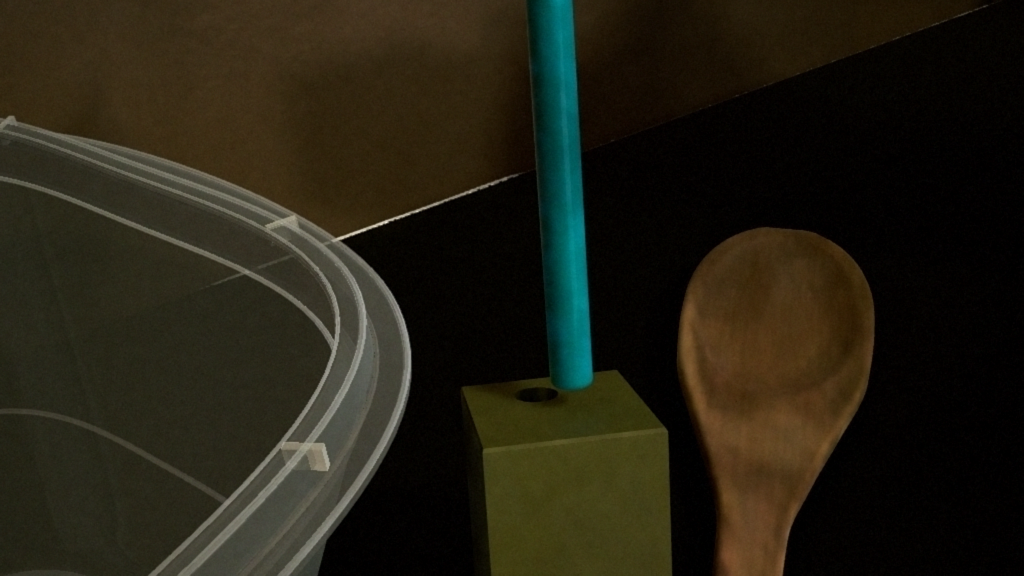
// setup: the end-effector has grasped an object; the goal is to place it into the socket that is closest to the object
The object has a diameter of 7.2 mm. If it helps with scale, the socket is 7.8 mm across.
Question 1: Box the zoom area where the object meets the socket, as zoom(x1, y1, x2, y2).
zoom(470, 240, 700, 470)
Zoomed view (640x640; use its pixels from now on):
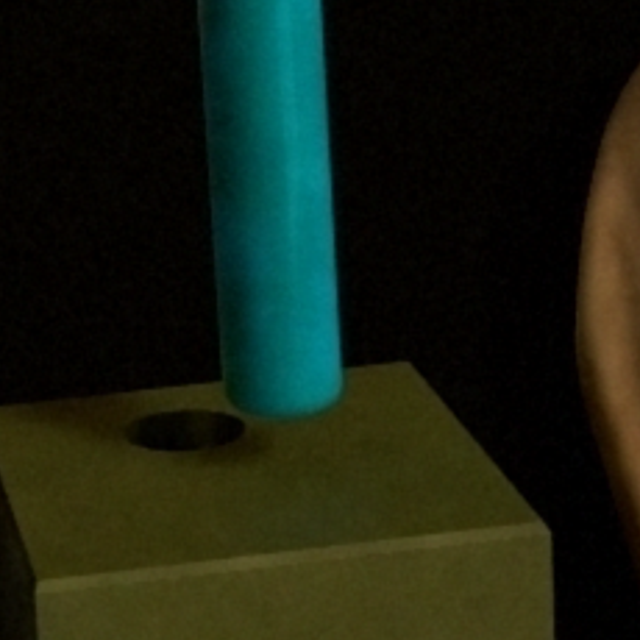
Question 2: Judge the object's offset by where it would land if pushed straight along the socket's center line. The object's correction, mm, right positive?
-6 mm
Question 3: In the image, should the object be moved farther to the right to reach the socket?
No
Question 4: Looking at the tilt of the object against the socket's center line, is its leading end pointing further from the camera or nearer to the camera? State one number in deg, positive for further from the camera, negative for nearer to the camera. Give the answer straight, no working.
1
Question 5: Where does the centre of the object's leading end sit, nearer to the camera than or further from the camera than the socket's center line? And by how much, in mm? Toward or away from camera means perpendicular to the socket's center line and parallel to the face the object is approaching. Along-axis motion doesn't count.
6 mm nearer
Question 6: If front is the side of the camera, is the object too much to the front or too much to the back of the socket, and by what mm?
Too much to the front, 6 mm.
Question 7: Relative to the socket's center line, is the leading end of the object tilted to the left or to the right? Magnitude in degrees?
1° right
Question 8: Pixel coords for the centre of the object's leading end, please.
[283, 404]
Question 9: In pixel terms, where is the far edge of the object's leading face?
[281, 383]
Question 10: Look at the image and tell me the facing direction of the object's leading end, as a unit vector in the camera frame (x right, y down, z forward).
[0.07, 0.96, 0.26]
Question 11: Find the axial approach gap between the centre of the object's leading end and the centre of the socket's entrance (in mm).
4
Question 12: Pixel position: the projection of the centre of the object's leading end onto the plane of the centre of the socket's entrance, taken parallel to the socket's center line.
[286, 460]
